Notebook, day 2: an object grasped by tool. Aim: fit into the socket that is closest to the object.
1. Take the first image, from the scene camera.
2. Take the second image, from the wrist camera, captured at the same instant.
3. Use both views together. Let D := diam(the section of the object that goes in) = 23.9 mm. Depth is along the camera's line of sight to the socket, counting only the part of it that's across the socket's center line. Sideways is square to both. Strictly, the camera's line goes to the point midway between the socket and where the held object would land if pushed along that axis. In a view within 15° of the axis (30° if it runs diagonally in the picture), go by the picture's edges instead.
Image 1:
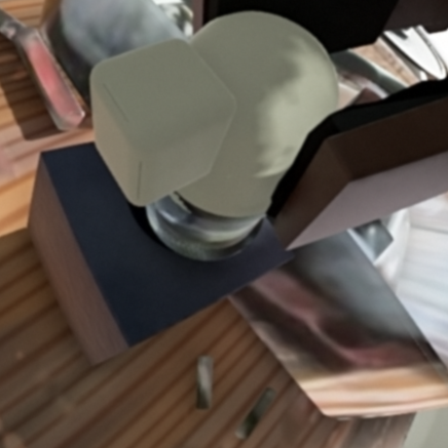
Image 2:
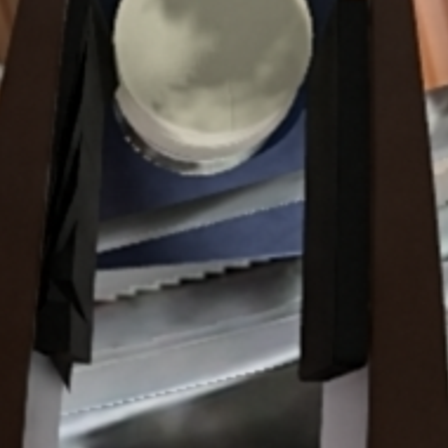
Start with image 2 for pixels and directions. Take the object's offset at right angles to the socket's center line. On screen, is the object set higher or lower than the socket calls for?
lower

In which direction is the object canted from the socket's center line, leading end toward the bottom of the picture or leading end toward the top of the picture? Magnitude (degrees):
17 degrees down

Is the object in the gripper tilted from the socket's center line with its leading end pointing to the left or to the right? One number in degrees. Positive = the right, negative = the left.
-2

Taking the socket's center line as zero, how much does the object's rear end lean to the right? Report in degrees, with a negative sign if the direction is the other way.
2

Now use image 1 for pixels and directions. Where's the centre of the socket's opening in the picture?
[183, 199]

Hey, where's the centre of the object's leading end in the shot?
[205, 203]

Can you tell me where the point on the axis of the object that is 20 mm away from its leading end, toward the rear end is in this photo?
[229, 150]

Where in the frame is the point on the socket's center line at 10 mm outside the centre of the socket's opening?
[204, 174]

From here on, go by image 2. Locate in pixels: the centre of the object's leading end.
[197, 89]

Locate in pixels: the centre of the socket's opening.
[224, 77]

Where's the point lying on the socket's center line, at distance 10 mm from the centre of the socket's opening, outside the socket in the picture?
[227, 87]

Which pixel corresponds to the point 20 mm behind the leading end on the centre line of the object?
[205, 64]

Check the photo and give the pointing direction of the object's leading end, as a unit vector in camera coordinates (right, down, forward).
[-0.02, 0.17, 0.99]

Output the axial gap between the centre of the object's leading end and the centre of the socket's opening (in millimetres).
4.9

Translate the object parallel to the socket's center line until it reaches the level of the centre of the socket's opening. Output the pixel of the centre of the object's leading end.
[196, 84]

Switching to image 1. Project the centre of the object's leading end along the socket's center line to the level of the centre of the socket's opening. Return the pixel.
[195, 214]

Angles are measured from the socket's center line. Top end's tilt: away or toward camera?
toward

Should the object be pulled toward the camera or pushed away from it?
pushed

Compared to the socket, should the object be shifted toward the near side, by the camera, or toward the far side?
Toward the far side, 0.9 mm.

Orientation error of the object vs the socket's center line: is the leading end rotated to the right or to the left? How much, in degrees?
10 degrees right
